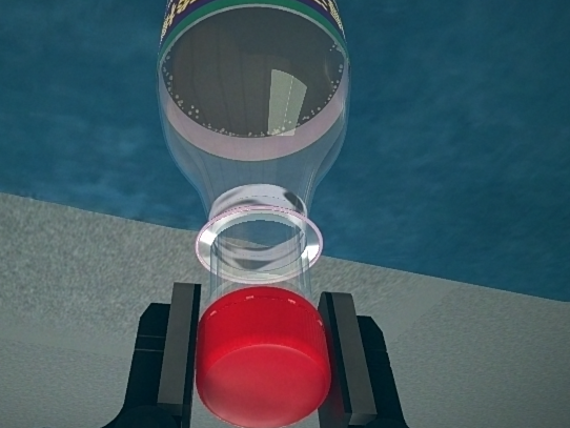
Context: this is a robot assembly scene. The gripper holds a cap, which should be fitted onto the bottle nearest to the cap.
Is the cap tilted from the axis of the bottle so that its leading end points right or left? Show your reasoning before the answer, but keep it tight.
Leading end at (260, 335)
10 mm back along its center line: (262, 366)
If it were straight, that would be at (261, 373)
The difference has a component of 1.2 px right
At about 4.38 px/mm, that's 1.2 / 4.38 = 0.3 mm
Its tail end leans asin(0.3 / 10) = 2° that way, so its leading end points left
Final answer: Left

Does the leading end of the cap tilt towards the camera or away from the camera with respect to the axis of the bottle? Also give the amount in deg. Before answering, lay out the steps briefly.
If it were straight, the cap would be seen about 61° from end-on
It's seen about 43° from end-on
Its tail end leans 61 - 43 = 18° towards the camera, so its leading end points away from the camera
Final answer: Away, 18°

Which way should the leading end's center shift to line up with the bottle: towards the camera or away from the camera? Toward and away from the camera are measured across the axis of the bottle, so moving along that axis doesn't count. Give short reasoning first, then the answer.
Leading end at (260, 335), bottle at (260, 302)
Gap along the axis ≈ 7.3 mm
Pushed straight on, it lands at (259, 309)
Its miss has a component of 6.7 px away from the camera
Scale that way ≈ 2.16 px/mm
Offset = 6.7 / 2.16 = 3.1 mm
Final answer: Towards

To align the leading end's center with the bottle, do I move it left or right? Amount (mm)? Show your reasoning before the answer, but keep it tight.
Leading end at (260, 335), bottle at (260, 302)
Gap along the axis ≈ 7.3 mm
Pushed straight on, it lands at (259, 309)
Its miss has a component of 1.6 px left
Scale that way ≈ 4.07 px/mm
Offset = 1.6 / 4.07 = 0.4 mm
Final answer: Right, 0.4 mm

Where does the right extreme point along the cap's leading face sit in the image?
(323, 332)

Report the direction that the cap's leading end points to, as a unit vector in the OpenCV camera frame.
[-0.02, -0.57, 0.82]

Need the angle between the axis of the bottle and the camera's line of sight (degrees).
58°

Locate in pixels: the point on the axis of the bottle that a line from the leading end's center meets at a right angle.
(261, 329)
